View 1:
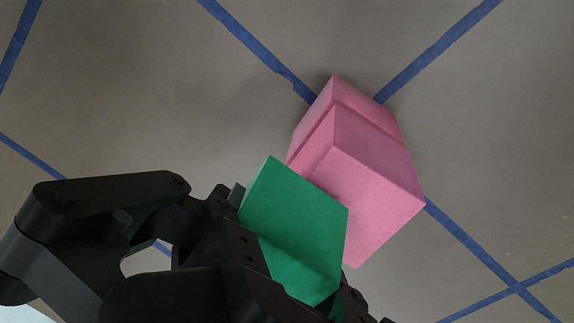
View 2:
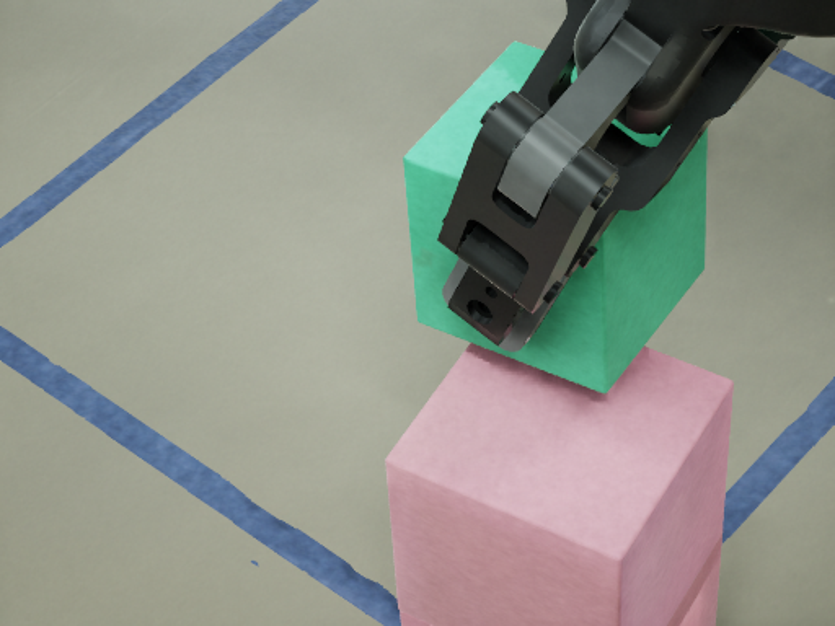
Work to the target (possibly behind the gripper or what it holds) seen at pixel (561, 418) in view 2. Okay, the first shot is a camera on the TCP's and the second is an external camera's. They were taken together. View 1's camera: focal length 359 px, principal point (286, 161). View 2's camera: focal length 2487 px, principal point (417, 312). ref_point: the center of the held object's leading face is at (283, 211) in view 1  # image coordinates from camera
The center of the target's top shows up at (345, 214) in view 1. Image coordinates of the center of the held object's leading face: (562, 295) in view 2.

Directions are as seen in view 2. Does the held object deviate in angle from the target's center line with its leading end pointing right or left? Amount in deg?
Right, 1°

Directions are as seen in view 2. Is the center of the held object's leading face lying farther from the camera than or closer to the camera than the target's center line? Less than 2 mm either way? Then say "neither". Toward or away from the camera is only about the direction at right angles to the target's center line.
Farther

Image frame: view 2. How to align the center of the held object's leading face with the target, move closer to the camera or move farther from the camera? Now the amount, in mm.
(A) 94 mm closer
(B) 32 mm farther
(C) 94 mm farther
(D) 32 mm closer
D

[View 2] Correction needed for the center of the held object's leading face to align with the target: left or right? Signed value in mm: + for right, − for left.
0

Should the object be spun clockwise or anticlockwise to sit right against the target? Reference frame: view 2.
anticlockwise

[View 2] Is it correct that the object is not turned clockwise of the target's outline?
No

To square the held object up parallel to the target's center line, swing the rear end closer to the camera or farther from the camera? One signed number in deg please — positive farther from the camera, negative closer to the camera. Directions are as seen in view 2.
-5

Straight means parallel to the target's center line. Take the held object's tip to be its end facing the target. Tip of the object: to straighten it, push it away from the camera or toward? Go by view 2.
Away
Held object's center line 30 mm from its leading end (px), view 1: (268, 252)
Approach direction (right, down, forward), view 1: [0.14, -0.49, 0.86]
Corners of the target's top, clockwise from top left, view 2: (506, 289), (736, 379), (621, 561), (381, 459)
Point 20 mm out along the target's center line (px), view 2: (561, 360)
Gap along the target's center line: 5 mm
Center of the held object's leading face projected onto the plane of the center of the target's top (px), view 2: (562, 311)
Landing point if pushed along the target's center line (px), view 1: (285, 205)
